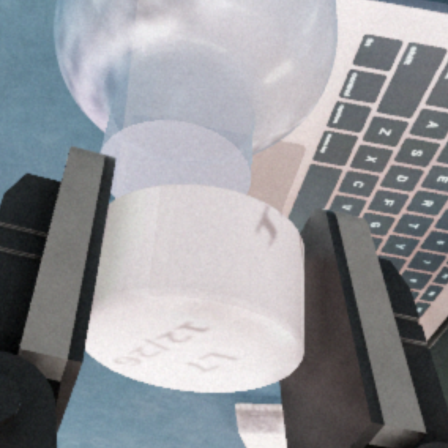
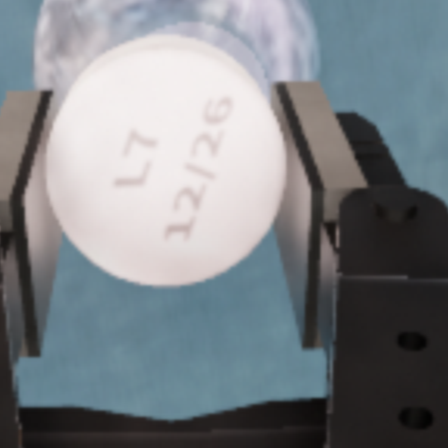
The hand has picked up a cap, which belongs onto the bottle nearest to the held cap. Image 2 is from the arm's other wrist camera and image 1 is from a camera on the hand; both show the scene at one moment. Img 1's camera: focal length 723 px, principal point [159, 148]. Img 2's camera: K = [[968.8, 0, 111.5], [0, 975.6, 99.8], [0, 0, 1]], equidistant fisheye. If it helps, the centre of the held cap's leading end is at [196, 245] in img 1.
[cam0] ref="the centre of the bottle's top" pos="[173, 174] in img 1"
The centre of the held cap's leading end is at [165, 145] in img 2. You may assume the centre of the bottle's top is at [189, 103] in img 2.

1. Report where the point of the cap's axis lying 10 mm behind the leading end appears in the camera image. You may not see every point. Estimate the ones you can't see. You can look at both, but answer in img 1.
[190, 304]
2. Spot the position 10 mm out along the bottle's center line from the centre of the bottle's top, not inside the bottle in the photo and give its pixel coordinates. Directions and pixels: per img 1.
[165, 221]
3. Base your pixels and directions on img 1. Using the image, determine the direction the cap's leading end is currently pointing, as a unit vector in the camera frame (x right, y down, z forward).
[0.12, -0.78, 0.62]
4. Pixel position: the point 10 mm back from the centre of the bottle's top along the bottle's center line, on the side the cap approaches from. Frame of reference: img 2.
[194, 116]
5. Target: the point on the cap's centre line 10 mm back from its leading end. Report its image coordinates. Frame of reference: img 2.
[166, 158]
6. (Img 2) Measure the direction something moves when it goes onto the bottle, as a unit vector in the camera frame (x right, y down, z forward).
[0.00, -0.20, 0.98]
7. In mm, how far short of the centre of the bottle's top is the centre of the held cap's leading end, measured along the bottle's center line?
15.0 mm
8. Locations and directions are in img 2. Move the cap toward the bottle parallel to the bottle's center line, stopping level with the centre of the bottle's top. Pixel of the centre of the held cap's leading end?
[160, 122]
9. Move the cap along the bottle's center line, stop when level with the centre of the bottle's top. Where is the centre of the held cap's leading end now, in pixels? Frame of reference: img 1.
[206, 171]
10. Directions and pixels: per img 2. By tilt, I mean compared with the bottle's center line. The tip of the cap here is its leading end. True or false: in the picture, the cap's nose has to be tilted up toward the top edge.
True
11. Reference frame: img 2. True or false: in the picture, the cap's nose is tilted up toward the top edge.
False
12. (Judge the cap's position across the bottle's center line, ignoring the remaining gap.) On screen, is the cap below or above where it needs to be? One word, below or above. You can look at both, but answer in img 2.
below
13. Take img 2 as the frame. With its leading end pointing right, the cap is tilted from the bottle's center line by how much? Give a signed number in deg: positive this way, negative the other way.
+2.1
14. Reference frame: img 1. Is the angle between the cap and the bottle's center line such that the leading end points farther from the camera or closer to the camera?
closer
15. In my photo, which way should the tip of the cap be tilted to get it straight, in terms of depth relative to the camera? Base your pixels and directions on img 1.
Away from the camera
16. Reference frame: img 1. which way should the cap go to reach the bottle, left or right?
left
